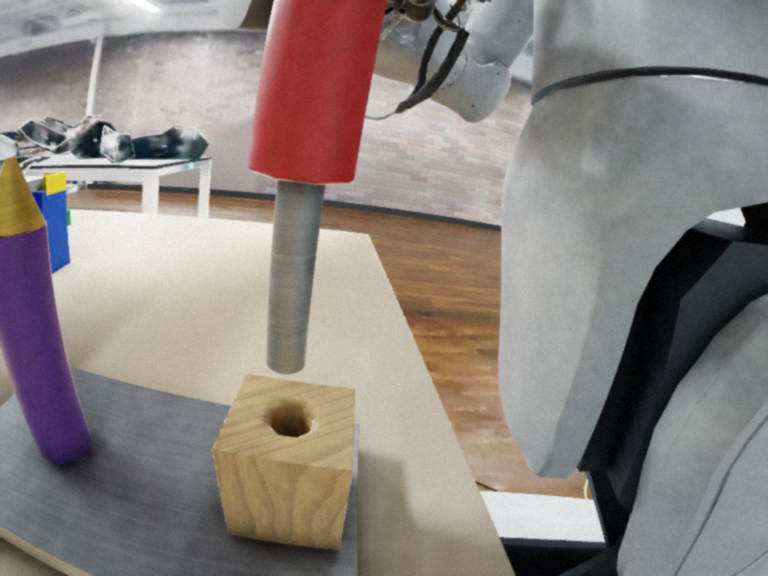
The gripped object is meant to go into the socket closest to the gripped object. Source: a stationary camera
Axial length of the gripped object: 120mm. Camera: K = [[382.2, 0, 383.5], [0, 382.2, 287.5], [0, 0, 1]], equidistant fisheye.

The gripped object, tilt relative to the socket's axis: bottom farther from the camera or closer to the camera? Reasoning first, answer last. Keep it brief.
If it were straight, the gripped object would be seen about 57° from end-on
It's seen about 53° from end-on
Its back end leans 57 - 53 = 4° closer to the camera, so its bottom points farther from the camera
Answer: Farther
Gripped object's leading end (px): (285, 364)
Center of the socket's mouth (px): (291, 416)
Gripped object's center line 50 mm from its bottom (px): (310, 118)
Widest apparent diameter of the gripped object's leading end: 39 px
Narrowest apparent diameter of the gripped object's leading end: 23 px
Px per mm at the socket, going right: 4.2
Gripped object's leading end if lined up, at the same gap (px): (293, 364)
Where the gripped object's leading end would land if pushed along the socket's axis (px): (283, 416)
